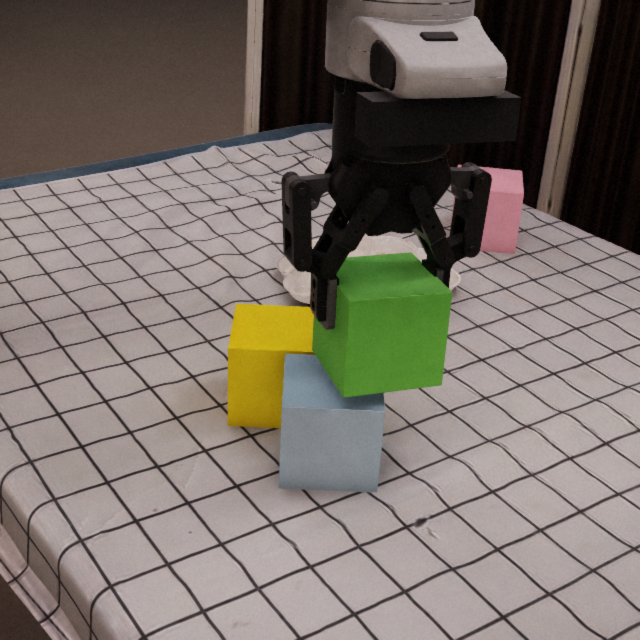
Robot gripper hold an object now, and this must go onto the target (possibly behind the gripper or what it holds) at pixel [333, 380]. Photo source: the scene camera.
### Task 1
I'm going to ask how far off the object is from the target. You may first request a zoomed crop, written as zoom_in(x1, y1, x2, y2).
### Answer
zoom_in(230, 190, 520, 480)
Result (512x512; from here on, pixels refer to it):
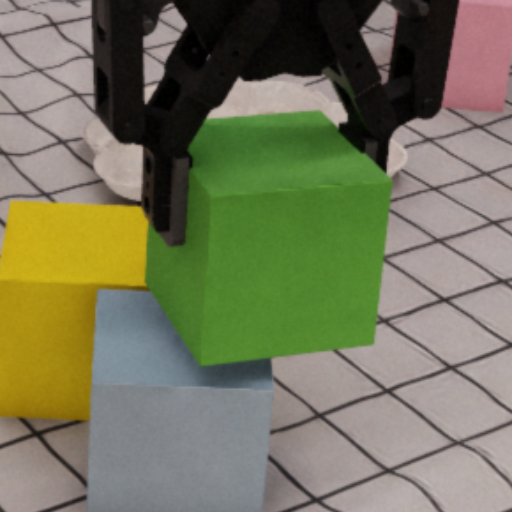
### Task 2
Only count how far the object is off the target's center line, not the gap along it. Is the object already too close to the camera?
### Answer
No
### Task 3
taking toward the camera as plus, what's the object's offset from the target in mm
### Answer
-7.3 mm
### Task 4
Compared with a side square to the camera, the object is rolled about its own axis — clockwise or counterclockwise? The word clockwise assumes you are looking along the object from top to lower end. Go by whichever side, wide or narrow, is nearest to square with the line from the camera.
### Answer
Counterclockwise
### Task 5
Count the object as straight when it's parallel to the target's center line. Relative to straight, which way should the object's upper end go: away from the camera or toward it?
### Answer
Its upper end should go toward the camera.
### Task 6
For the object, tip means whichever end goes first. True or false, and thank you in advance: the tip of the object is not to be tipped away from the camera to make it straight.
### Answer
False
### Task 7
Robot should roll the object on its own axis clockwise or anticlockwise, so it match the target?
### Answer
clockwise
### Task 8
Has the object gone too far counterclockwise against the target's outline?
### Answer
Yes
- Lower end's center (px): (255, 314)
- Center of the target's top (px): (182, 336)
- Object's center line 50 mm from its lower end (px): (265, 199)
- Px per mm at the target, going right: 2.5
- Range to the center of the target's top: 71.7 cm
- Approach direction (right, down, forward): [-0.05, 0.87, 0.48]
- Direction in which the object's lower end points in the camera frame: [-0.05, 0.90, 0.43]
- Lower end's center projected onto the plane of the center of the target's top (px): (254, 332)
